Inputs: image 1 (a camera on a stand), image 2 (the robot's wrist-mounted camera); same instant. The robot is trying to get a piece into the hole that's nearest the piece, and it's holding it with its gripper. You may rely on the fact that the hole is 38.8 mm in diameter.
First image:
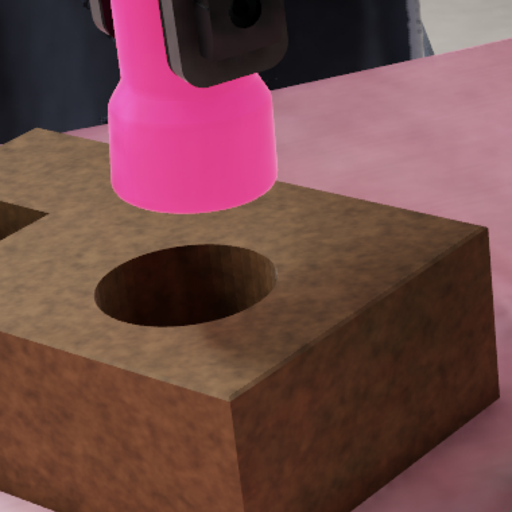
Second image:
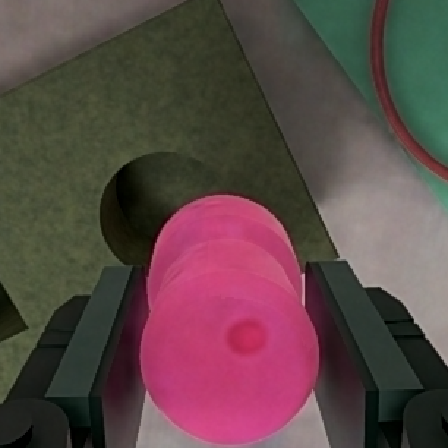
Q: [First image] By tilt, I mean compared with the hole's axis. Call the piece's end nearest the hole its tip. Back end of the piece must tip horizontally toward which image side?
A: Left

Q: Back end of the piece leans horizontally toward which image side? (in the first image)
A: Right

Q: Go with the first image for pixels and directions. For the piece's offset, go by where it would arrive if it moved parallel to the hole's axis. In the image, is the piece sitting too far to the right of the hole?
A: Yes

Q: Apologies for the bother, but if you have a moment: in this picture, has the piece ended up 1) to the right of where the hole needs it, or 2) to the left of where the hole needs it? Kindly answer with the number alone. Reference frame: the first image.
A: 1

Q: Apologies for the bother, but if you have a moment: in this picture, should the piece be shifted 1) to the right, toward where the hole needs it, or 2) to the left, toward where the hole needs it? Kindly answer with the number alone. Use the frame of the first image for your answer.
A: 2

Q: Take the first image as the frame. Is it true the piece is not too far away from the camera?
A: Yes

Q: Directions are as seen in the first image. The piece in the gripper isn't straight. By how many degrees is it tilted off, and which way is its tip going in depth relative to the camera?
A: 2°, tip toward the camera

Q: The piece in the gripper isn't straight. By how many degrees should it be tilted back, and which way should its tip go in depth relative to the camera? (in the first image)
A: 2°, tip away from the camera

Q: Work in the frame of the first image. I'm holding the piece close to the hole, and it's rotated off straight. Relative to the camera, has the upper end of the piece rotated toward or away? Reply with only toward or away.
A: away
